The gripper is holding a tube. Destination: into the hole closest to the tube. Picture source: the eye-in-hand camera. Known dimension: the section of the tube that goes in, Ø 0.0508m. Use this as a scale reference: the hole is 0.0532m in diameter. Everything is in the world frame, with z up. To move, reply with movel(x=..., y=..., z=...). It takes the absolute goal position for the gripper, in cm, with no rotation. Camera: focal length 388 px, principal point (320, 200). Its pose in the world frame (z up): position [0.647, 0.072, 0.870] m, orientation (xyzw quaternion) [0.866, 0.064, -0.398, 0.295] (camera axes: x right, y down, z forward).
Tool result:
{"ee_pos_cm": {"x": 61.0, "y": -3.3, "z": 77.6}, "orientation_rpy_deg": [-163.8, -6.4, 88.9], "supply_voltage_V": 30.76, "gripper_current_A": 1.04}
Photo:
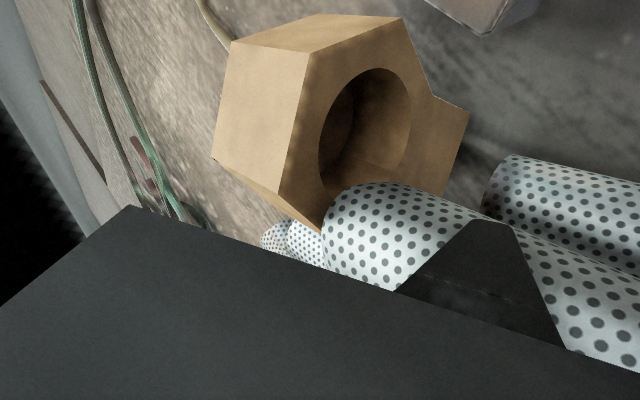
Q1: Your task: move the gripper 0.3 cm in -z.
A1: movel(x=61.0, y=-3.3, z=77.3)
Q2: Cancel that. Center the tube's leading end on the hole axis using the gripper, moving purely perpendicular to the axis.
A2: movel(x=61.0, y=0.2, z=76.3)
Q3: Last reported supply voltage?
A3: 30.76 V
